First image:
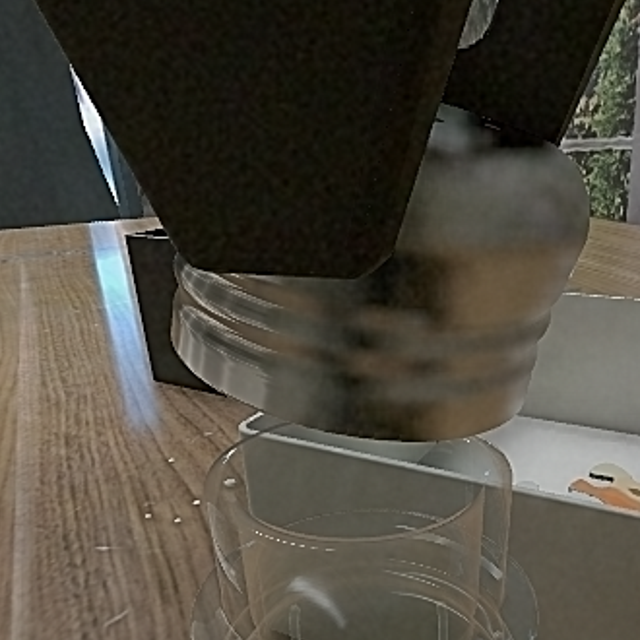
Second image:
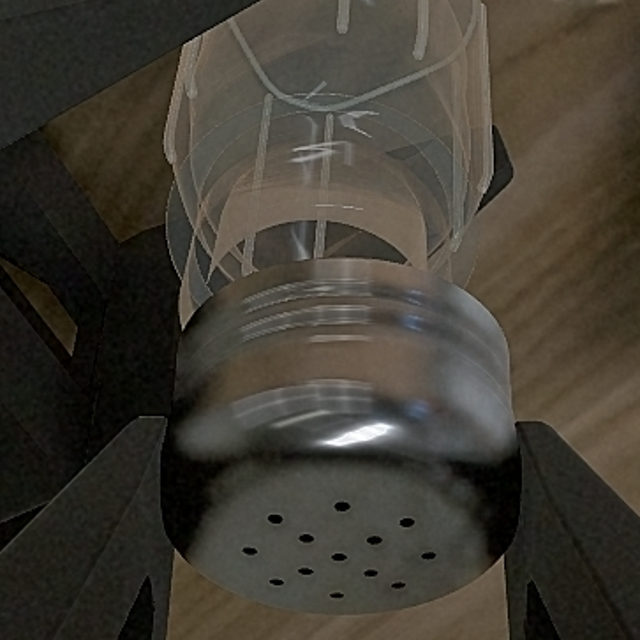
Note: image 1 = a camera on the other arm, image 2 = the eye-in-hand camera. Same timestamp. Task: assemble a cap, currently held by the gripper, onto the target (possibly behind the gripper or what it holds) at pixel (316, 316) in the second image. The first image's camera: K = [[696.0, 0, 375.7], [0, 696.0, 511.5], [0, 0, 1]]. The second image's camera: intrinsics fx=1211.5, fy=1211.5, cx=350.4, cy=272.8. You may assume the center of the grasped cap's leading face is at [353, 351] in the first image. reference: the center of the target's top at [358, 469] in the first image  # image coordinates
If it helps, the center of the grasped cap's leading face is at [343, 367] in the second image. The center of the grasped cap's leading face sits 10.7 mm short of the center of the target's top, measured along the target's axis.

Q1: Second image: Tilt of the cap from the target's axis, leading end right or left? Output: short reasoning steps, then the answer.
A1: Leading end at [343, 367]
20 mm back along its center line: [340, 544]
If it were straight, that would be at [335, 513]
The difference has a component of 7.0 px right
At about 11.28 px/mm, that's 7.0 / 11.28 = 0.6 mm
Its back end leans asin(0.6 / 20) = 2° that way, so its leading end points left
=> left
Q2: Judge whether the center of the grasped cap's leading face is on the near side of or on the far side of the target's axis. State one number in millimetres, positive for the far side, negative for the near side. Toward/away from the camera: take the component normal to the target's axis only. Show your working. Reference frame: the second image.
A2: The second image: leading end at [343, 367], target at [316, 316]
The first image: leading end at [353, 351], target at [358, 469]
Let g be the gap along the axis, d the offset away from the second image's camera, and s the offset to the right in the second image
s ≈ 3.2 mm
In the second image it looks 4.9 mm out along the axis: 0.6 g + 0.8 d - 0.02 s = 4.9
In the first image it looks 11.1 mm out along the axis: 0.89 g - 0.23 d + 0.39 s = 11.1
Solving: g = 10.6 mm, d = -1.8 mm
=> -1.8
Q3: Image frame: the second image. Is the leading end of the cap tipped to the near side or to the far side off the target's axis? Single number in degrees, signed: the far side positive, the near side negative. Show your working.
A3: If it were straight, the cap would be seen about 39° from end-on
It's seen about 53° from end-on
Its back end leans 53 - 39 = 14° to the far side, so its leading end points to the near side
=> -14
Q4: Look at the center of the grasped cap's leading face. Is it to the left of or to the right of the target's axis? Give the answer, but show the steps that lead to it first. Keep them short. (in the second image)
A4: Leading end at [343, 367], target at [316, 316]
Gap along the axis ≈ 10.7 mm
Pushed straight on, it lands at [346, 305]
Its miss has a component of 29.2 px right
Scale that way ≈ 9.21 px/mm
Offset = 29.2 / 9.21 = 3.2 mm
=> right
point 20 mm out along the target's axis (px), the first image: [348, 256]
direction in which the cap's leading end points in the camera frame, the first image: [-0.19, 0.80, 0.57]
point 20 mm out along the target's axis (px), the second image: [305, 442]
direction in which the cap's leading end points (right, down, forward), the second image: [0.01, -0.74, 0.67]
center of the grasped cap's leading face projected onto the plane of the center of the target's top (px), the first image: [358, 453]
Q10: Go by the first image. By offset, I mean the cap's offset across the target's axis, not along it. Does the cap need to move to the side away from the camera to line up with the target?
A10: No
